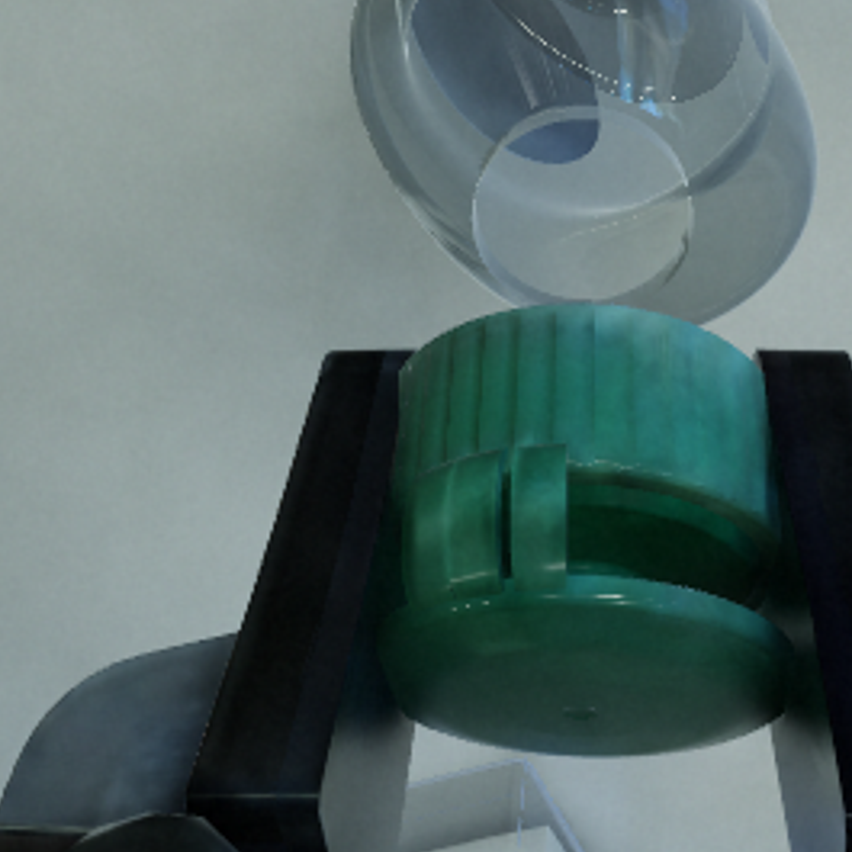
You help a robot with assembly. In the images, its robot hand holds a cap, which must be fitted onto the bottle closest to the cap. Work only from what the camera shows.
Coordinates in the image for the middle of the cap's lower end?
x=579, y=414
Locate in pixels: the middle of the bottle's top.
x=581, y=205
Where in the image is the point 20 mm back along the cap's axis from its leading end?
x=580, y=680
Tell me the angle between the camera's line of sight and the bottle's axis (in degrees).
25°
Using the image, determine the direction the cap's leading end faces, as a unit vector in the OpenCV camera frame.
[0.06, -0.72, 0.69]
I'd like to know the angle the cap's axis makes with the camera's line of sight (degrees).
59°
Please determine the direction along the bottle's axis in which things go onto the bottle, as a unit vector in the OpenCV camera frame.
[0.09, -0.37, 0.92]
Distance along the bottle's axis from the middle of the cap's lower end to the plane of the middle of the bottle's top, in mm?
38.8 mm
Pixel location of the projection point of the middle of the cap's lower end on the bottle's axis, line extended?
x=577, y=413
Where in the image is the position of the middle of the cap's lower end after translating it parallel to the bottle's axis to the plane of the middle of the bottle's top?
x=583, y=206
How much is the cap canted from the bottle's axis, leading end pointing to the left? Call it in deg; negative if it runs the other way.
1
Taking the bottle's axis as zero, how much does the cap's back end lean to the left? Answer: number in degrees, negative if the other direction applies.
-1
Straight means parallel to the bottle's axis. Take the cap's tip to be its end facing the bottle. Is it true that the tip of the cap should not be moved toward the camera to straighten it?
Yes
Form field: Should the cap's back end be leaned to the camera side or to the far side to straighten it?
The back end should be leaned 24° to the camera side.
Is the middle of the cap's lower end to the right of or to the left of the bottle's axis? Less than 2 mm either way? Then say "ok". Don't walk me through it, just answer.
ok
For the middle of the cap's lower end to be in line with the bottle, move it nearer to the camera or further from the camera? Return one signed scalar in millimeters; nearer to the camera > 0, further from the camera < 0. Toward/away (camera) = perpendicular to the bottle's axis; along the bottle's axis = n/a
0.1
